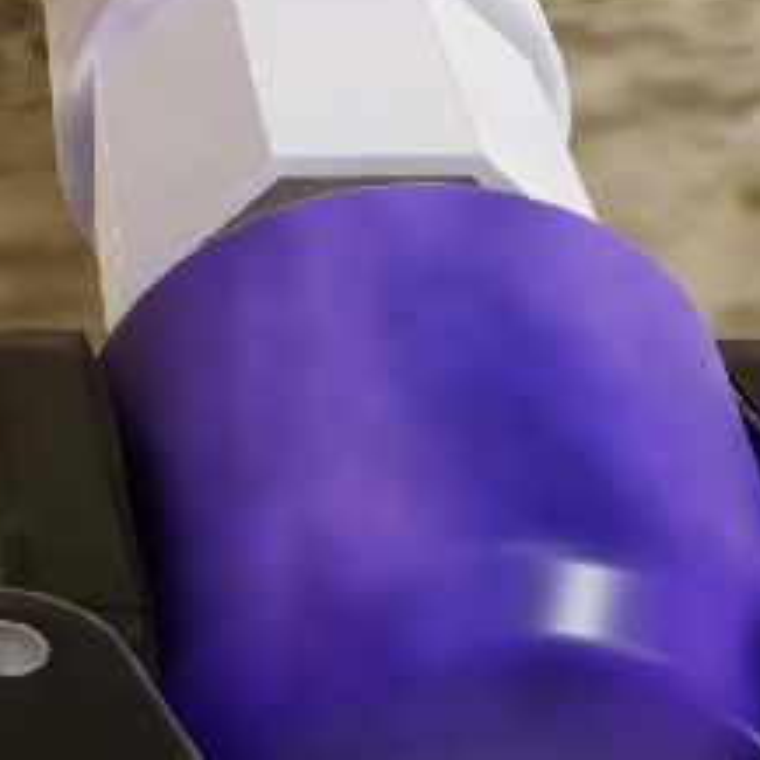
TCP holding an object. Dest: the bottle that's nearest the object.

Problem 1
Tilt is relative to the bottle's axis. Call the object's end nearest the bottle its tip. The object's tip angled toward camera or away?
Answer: toward

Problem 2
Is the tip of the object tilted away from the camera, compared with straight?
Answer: No

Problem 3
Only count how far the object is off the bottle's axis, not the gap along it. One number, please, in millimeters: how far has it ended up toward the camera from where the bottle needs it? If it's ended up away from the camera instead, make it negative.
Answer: +2 mm

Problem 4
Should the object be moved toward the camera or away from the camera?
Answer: away from the camera
